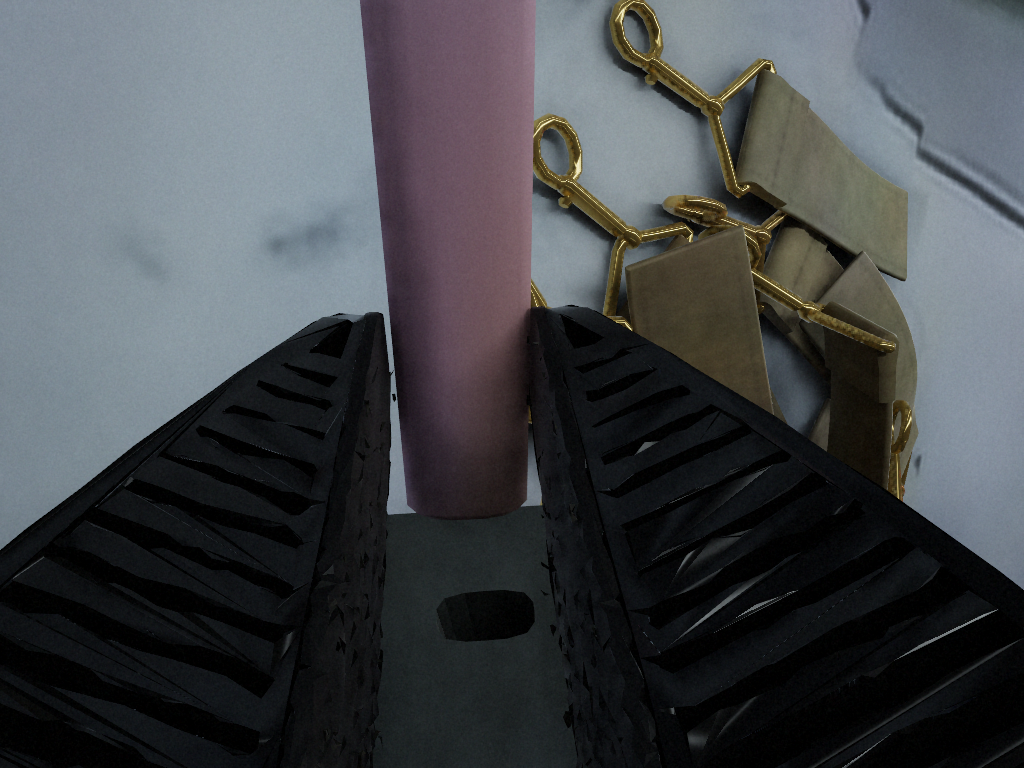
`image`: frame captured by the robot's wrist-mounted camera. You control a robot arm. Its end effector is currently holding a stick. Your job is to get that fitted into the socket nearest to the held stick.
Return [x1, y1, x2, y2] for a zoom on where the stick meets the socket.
[150, 158, 760, 768]
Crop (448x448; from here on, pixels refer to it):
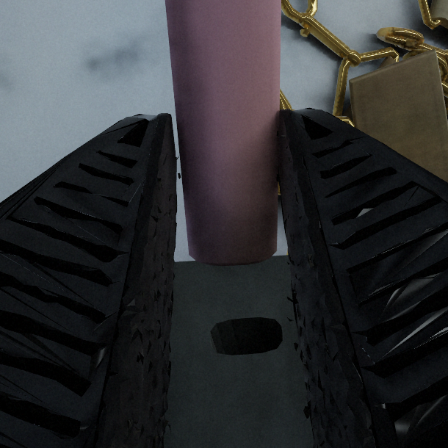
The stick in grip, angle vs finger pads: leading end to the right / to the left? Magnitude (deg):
0°
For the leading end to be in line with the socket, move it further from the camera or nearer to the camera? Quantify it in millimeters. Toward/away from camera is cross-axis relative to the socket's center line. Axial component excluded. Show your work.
Leading end at [233, 255], socket at [246, 336]
Gap along the axis ≈ 33.0 mm
Pushed straight in, it lands at [247, 331]
Its miss has a component of 4.0 px further from the camera
Scale that way ≈ 5.56 px/mm
Offset = 4.0 / 5.56 = 0.7 mm
Answer: 0.7 mm nearer
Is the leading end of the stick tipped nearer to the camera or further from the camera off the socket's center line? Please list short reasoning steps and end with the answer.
If it were straight, the stick would be seen about 24° from end-on
It's seen about 43° from end-on
Its rear end leans 43 - 24 = 19° further from the camera, so its leading end points nearer to the camera
Answer: nearer
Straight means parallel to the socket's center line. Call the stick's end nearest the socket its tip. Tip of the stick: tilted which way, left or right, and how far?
6° to the left
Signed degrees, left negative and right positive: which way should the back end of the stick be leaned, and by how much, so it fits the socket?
-6°
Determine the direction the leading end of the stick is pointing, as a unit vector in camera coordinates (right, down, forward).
[0.00, 0.77, 0.64]
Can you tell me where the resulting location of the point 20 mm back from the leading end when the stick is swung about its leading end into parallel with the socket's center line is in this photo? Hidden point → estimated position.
[219, 183]
